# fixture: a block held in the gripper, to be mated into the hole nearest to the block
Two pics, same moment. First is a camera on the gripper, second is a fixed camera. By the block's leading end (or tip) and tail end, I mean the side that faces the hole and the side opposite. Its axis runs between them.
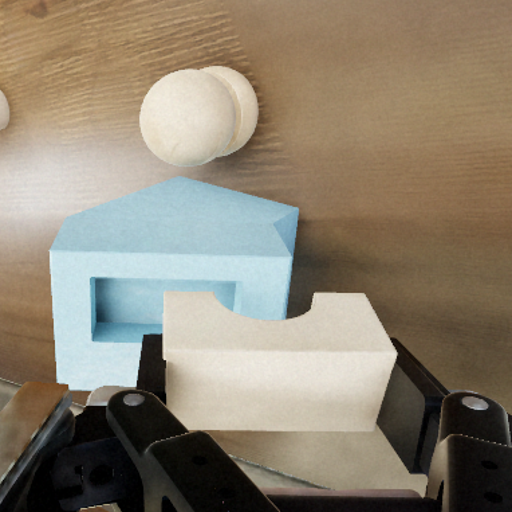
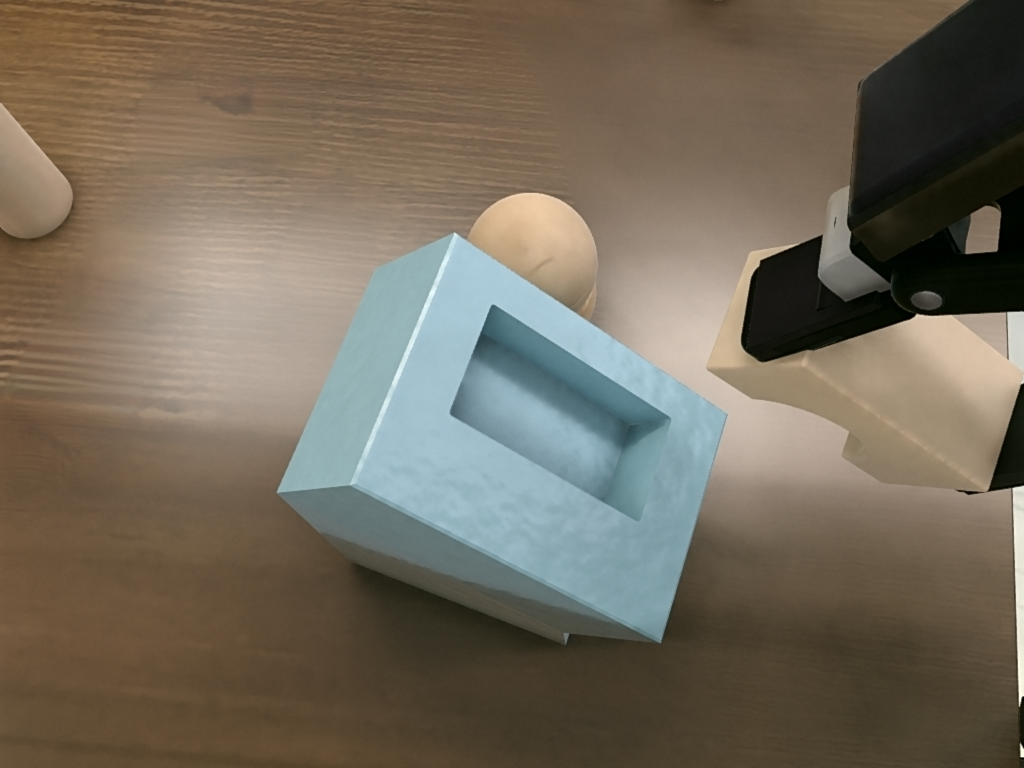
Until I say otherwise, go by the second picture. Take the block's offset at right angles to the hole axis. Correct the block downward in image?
Yes
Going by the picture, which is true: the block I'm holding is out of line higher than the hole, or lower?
higher
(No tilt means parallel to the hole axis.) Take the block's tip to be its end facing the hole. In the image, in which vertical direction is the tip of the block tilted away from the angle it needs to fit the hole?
Up
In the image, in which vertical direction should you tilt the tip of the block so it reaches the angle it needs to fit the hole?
Down
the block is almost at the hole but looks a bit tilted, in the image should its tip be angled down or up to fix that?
its tip should be angled down.
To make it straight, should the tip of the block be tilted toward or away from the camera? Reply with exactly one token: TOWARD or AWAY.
TOWARD
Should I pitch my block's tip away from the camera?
No.
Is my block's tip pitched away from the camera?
Yes.
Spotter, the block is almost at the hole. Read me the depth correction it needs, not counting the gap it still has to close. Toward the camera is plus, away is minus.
+35 mm
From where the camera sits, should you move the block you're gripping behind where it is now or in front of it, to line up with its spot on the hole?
In front
